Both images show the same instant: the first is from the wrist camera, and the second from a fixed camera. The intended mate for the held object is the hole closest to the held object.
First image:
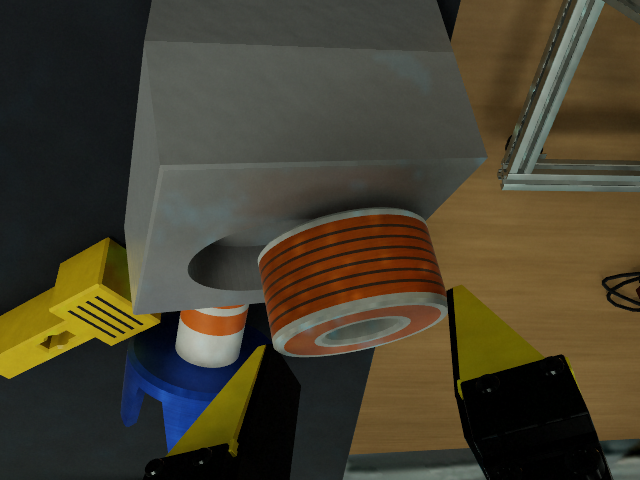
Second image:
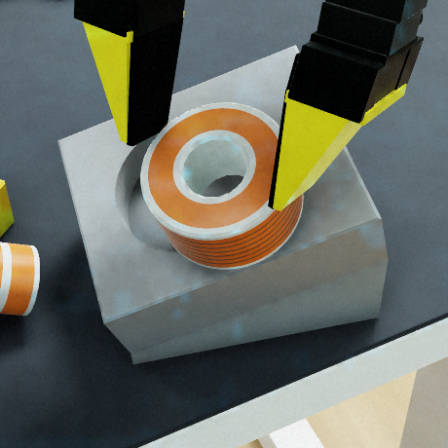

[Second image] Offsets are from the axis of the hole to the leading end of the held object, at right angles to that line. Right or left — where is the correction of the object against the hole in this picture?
Left
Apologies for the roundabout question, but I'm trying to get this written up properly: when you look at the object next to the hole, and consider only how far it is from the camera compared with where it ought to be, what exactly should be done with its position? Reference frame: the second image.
Move it farther from the camera
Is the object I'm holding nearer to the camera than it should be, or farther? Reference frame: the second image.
It's nearer than it should be.
